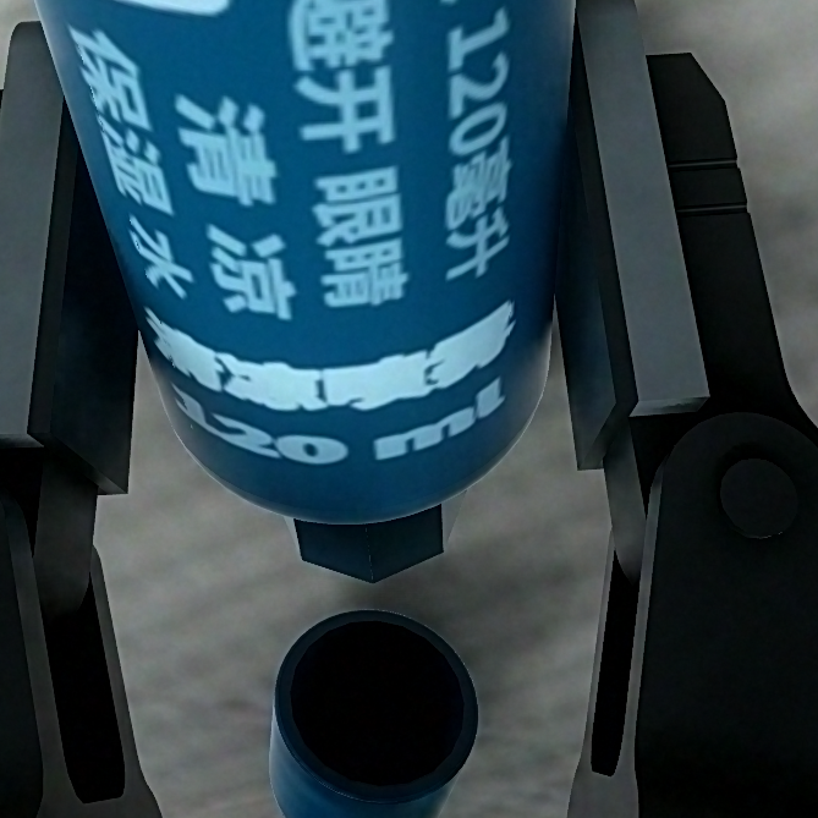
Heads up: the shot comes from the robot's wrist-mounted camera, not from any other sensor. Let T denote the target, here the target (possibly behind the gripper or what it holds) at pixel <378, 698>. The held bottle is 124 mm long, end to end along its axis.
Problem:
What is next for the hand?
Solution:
Tilt the held bottle's back end 10.1° right and 11.3° away from the camera, pivoting on its leading end. Move the held bottle 7 mm right. Then slide it straight in.
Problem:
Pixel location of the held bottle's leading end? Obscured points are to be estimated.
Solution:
[371, 495]
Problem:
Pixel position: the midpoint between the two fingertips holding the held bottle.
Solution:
[334, 110]
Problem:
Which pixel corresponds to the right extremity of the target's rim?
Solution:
[463, 721]
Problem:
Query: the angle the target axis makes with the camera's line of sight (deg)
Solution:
32.8°
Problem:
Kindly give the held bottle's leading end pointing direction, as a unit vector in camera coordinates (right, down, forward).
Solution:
[0.05, 0.73, 0.68]
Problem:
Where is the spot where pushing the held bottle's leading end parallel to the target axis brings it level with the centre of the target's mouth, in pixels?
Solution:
[330, 679]
